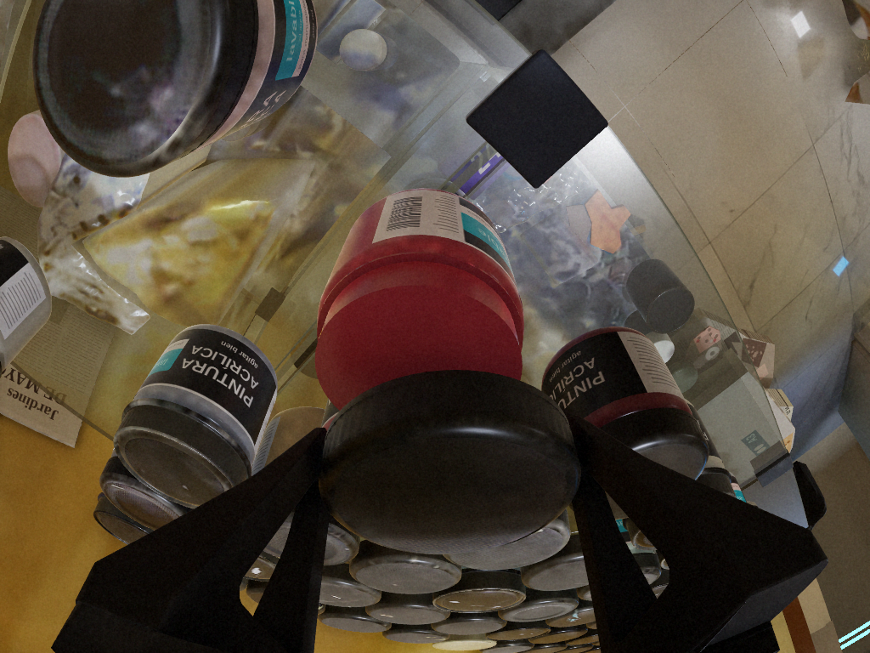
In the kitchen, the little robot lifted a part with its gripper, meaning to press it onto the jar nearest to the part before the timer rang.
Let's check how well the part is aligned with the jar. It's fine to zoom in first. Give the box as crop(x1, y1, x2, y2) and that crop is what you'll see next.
crop(210, 160, 690, 640)
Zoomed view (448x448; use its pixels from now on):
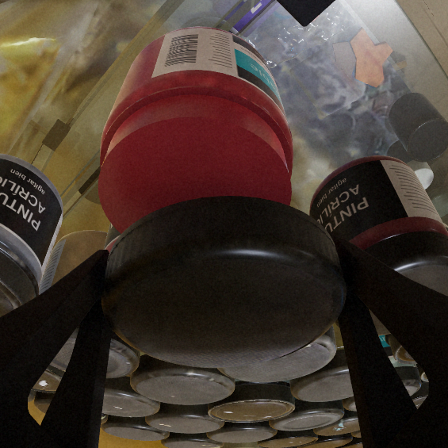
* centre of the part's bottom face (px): [223, 281]
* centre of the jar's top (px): [194, 201]
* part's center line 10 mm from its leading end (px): [224, 309]
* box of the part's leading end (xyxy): [107, 195, 337, 334]
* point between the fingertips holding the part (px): [222, 261]
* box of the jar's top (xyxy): [97, 116, 292, 261]
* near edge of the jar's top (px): [192, 115]
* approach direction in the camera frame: [0.00, -0.60, 0.80]
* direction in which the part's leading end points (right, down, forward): [-0.02, -0.59, 0.81]
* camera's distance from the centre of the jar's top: 12.2 cm
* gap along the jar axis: 21 mm
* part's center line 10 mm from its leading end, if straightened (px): [223, 309]
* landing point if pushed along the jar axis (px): [222, 230]
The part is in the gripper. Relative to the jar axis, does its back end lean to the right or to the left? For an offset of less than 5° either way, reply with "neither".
neither
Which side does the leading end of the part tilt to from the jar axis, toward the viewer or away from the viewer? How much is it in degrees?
away, 1°
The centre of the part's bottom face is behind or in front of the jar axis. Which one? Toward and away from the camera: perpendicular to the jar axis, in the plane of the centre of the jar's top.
behind
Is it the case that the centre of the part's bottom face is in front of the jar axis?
no
